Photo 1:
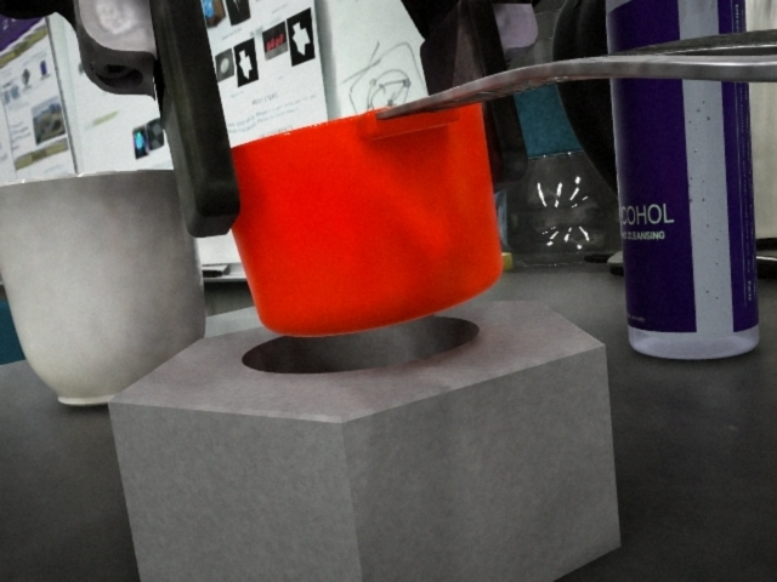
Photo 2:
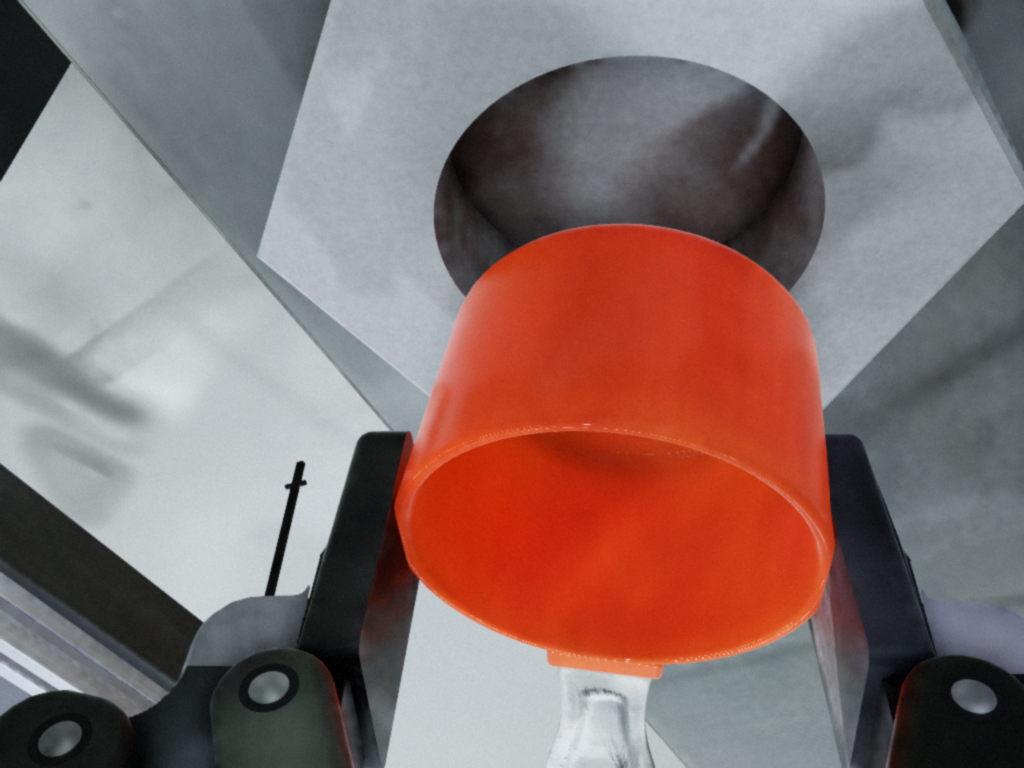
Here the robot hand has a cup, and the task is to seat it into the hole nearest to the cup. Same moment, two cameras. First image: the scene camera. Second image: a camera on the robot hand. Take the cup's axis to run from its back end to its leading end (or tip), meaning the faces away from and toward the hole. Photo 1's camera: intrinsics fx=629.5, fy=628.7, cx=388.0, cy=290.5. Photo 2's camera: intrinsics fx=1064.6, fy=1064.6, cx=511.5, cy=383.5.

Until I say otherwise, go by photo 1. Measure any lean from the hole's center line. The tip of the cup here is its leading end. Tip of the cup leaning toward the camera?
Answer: No
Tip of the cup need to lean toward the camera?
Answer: Yes
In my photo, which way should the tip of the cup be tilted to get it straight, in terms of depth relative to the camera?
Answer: Toward the camera
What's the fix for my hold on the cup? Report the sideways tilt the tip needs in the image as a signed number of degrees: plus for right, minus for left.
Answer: -6°
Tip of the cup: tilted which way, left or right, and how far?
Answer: 6° to the right
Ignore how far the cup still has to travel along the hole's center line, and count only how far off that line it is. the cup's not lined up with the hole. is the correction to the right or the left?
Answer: to the left
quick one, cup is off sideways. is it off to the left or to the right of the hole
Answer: to the right
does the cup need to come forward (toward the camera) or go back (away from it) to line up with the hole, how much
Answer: back, 12.6 mm
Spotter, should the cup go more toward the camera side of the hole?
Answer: No
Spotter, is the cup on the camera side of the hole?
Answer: Yes
